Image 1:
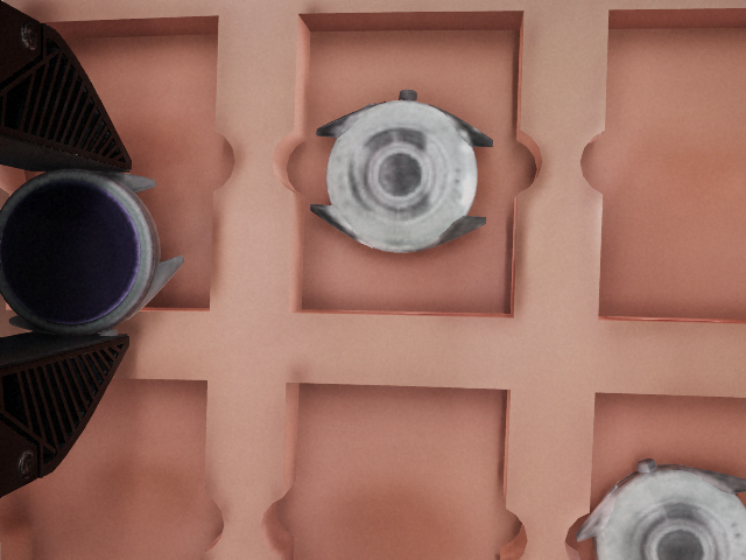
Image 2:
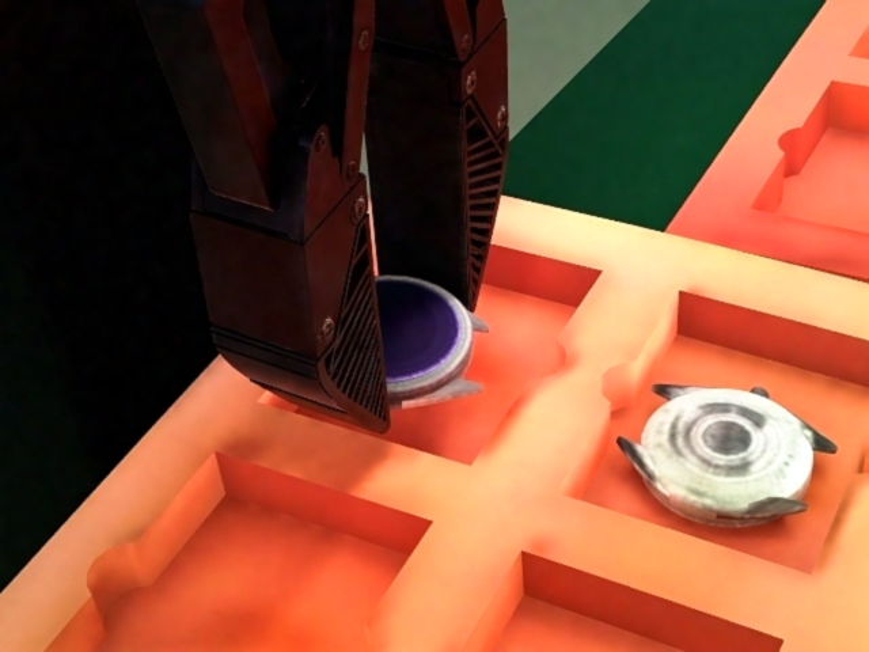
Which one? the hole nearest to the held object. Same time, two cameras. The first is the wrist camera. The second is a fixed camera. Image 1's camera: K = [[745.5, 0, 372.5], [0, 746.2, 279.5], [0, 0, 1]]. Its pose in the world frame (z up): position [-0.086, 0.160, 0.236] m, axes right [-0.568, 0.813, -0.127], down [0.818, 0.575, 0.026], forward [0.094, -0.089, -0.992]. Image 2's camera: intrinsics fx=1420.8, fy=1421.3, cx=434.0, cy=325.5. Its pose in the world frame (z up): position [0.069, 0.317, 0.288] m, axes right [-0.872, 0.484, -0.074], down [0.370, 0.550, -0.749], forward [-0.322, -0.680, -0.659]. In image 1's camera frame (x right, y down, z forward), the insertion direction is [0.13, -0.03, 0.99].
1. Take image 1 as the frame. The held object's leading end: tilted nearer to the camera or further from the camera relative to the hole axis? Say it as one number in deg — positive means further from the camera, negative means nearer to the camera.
4.5
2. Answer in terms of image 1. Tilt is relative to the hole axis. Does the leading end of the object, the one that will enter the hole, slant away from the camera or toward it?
away
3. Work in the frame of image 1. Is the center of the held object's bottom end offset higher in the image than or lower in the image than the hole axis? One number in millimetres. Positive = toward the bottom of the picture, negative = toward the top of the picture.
23.9
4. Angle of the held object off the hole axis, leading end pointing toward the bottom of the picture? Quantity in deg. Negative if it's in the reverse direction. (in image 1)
0.8
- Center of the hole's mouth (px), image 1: (111, 166)
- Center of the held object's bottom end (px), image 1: (86, 252)
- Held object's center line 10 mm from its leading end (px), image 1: (69, 252)
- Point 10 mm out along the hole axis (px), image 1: (93, 161)
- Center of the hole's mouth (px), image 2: (437, 334)
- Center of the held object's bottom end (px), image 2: (388, 358)
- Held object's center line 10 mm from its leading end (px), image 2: (387, 328)
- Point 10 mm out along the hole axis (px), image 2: (435, 305)
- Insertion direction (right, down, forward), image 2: [0.07, 0.75, 0.66]
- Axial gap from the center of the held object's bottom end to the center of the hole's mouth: 11.9 mm
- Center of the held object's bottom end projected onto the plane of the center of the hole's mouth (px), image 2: (392, 392)
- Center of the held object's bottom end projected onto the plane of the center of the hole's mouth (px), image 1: (108, 253)
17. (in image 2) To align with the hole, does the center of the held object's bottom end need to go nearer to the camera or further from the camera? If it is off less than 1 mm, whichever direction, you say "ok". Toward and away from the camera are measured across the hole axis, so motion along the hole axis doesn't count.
Further
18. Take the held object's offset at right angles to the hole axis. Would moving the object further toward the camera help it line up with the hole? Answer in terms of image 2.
No
